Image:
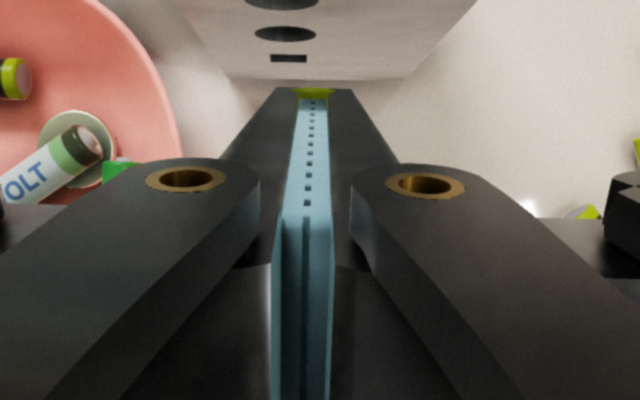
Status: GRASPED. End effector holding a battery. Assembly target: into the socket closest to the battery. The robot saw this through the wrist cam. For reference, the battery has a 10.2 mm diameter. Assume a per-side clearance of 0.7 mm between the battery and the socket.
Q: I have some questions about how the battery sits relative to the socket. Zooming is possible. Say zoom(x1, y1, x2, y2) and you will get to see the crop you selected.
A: zoom(170, 0, 410, 240)
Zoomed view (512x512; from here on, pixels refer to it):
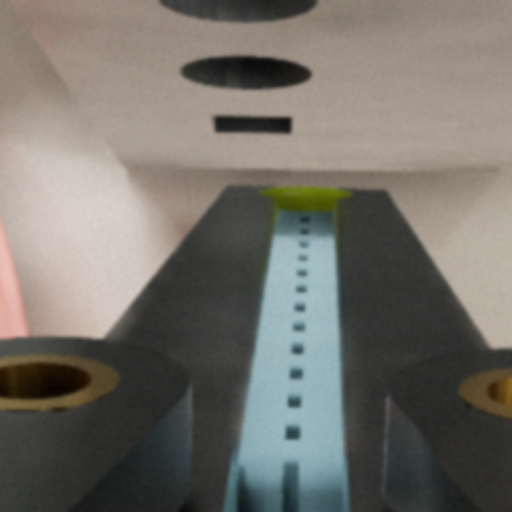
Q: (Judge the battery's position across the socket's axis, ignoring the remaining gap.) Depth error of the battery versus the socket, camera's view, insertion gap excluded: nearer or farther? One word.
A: nearer
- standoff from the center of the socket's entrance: 11.4 mm
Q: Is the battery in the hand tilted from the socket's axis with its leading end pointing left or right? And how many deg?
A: 0 degrees
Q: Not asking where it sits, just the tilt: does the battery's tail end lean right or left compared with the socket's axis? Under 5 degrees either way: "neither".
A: neither
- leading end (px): (304, 195)
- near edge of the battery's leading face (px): (306, 184)
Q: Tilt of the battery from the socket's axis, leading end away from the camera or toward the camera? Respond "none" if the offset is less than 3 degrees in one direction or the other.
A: none
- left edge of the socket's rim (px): (179, 72)
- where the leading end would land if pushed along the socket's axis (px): (305, 62)
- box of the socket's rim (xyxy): [179, 56, 311, 89]
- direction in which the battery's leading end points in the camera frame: [0.01, -1.00, 0.00]
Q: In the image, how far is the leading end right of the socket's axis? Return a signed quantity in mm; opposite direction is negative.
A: +5.2
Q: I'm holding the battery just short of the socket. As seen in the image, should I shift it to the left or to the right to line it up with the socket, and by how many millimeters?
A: To the left, 5.2 mm
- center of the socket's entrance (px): (246, 73)
